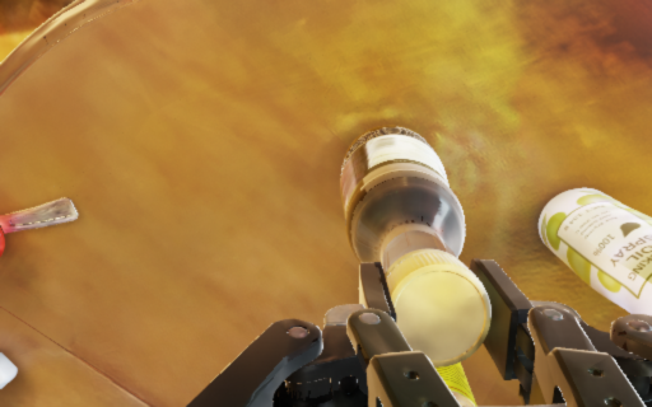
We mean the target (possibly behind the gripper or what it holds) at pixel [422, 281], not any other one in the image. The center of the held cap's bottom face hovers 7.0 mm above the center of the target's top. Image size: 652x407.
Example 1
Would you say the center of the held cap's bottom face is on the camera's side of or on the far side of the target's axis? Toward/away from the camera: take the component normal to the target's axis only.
Far side
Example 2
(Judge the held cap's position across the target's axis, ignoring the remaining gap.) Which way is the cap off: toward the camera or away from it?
Away from the camera, 2.9 mm.
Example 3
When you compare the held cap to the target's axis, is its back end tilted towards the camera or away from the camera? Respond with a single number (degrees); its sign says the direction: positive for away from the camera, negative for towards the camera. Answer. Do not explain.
-7
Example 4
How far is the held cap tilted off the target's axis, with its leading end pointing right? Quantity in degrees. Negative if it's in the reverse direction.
-5
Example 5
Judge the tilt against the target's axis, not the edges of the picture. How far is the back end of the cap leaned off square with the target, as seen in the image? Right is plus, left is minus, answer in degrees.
5°
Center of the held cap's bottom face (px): [426, 297]
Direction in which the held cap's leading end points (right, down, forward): [0.02, -0.11, 0.99]
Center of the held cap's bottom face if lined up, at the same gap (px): [425, 289]
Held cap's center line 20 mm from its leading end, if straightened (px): [436, 326]
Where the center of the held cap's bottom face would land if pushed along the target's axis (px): [424, 288]
